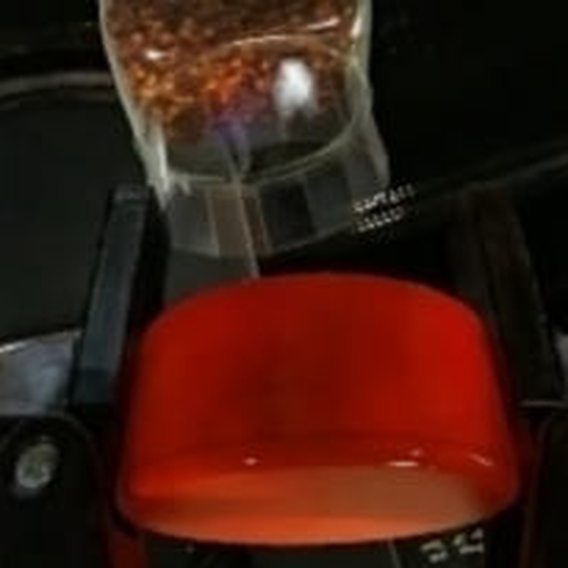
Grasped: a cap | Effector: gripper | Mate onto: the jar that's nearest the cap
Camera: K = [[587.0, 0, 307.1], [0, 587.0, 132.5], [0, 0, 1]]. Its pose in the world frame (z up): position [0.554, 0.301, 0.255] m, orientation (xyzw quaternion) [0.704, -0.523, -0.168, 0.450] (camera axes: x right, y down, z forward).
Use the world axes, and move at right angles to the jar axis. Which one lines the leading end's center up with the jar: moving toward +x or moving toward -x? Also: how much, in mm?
7.5 mm -x
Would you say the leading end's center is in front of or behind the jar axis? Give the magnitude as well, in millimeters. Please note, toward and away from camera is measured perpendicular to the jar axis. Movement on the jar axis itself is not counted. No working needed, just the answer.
8.3 mm in front
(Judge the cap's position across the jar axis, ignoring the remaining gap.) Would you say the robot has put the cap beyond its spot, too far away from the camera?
No
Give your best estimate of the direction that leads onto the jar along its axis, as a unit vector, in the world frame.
[0.00, 0.00, -1.00]
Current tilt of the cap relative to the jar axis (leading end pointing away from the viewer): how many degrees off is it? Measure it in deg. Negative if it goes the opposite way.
10
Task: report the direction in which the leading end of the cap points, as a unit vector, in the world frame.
[-0.06, -0.25, -0.97]
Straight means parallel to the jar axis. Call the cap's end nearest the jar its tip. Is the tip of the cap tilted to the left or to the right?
The tip is tilted to the right.
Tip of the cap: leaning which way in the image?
Right
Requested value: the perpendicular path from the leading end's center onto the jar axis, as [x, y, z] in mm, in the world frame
[-7.5, -3.6, 0.0]
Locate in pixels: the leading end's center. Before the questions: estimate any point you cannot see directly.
(313, 357)
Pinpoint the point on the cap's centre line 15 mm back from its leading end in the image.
(316, 457)
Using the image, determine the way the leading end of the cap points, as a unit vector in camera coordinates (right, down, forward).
[-0.03, -0.74, 0.67]
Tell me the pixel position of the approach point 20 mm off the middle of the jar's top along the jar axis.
(297, 297)
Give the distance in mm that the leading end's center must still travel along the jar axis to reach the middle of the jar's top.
33.1 mm
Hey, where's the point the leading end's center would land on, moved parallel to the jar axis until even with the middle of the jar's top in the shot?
(272, 186)
